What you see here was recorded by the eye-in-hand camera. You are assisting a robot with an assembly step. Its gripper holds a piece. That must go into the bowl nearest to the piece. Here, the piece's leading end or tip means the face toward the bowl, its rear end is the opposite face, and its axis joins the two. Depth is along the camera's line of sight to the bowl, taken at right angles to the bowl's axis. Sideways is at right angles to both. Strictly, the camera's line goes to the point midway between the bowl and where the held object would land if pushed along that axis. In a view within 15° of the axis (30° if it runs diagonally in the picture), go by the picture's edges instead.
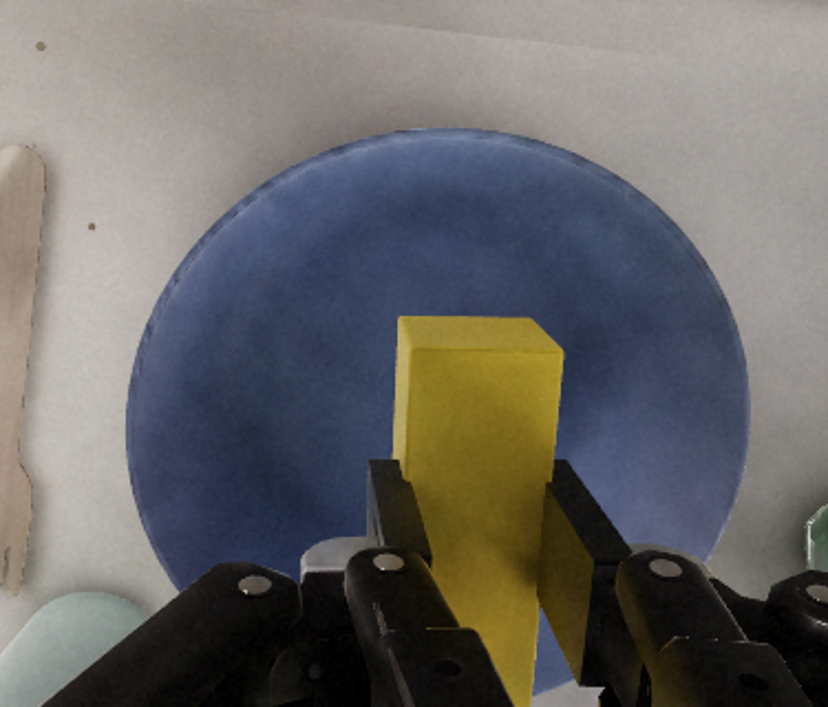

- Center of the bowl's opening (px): (434, 447)
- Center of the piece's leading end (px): (453, 507)
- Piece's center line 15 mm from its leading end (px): (464, 541)
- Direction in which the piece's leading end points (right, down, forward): [0.02, -0.27, 0.96]
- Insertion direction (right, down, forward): [0.01, -0.27, 0.96]
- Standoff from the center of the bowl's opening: 61 mm
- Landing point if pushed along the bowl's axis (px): (418, 410)
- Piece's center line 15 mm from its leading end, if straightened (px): (465, 541)
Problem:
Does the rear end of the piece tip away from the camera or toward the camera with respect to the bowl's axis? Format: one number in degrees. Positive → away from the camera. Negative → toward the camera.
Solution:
0
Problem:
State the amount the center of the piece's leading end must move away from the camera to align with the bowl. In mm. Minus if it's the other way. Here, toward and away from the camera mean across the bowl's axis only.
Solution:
12
